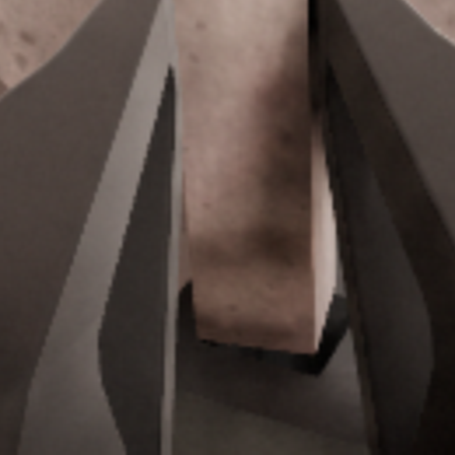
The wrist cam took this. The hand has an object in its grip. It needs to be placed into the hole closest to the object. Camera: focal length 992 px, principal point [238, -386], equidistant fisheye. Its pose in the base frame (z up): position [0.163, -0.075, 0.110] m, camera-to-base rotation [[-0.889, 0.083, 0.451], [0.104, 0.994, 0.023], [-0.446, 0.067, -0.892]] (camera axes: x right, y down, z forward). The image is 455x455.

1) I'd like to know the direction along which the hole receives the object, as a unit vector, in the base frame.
[0.09, 1.00, 0.00]
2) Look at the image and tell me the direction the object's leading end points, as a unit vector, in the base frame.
[0.07, 1.00, 0.00]
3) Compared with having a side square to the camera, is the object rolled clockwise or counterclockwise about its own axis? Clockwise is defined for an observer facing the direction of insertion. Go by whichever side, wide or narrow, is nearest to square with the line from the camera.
clockwise
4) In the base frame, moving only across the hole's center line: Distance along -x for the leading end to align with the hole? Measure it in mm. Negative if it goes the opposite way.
+2.0
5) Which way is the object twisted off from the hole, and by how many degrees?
Counterclockwise, 12°
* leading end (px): [268, 312]
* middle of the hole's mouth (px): [284, 322]
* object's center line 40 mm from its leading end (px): [257, 78]
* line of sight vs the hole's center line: 45°
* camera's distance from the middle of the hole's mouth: 14.9 cm
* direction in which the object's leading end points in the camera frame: [0.05, 1.00, 0.06]
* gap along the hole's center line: 1.9 mm
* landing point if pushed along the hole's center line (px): [268, 321]
